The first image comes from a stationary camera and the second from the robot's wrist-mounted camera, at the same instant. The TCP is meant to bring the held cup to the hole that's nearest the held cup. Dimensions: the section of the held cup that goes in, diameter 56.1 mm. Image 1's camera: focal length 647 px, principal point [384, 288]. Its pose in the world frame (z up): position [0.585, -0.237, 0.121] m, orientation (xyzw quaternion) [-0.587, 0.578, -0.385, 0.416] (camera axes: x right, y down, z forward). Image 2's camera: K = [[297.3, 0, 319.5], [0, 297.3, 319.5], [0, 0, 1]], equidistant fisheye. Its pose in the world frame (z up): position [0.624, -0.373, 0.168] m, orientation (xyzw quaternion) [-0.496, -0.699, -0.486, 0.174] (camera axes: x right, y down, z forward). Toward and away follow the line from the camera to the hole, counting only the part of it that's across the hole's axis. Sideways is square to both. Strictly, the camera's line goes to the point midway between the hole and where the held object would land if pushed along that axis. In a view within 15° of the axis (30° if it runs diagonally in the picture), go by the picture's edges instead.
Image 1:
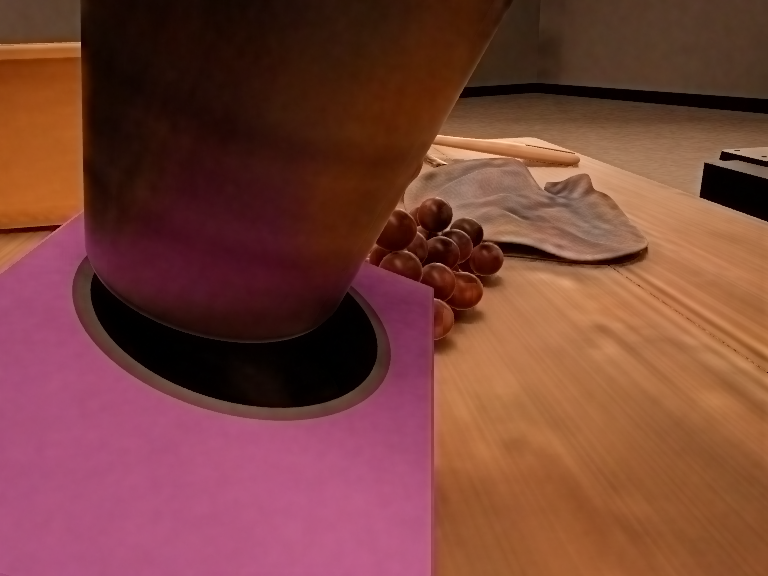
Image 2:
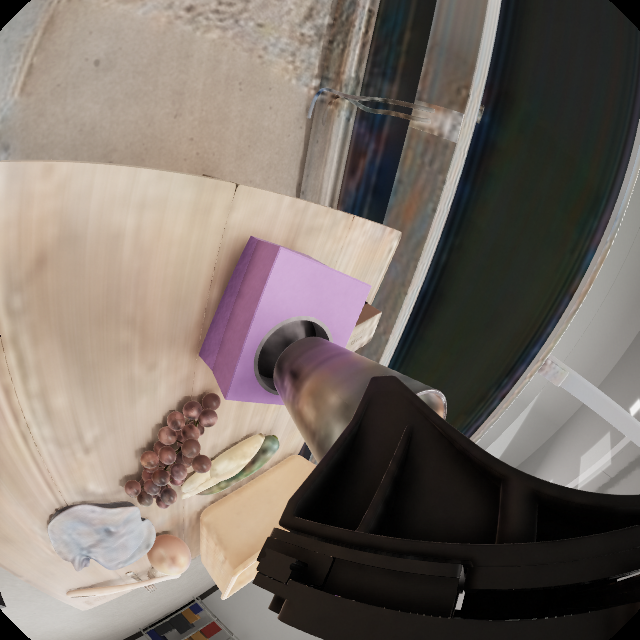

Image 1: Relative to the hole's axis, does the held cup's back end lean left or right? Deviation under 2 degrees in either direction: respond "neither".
neither
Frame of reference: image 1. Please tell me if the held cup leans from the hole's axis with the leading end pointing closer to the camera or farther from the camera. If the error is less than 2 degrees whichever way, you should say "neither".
neither
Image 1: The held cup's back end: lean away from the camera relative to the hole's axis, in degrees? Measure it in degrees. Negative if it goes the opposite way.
-0.5
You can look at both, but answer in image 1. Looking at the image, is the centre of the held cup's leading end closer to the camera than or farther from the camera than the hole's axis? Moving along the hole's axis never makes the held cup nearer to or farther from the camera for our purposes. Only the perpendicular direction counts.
Farther
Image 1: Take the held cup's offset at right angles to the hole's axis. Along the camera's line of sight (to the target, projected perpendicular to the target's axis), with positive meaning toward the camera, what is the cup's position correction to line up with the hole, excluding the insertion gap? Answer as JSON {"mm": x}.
{"mm": 6}
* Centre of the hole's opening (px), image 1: [244, 307]
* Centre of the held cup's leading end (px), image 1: [219, 269]
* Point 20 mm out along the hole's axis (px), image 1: [272, 222]
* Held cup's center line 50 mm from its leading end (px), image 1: [285, 26]
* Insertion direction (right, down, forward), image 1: [-0.36, 0.81, 0.46]
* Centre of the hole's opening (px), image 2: [295, 358]
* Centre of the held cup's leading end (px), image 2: [304, 367]
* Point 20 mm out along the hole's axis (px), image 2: [309, 371]
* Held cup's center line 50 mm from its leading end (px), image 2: [344, 405]
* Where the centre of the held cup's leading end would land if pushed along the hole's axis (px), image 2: [302, 365]
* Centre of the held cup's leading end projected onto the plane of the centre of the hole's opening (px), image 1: [215, 282]
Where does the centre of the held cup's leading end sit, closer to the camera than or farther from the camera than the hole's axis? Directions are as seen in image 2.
Farther
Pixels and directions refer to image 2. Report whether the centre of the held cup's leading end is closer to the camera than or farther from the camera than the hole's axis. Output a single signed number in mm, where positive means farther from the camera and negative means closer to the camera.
9
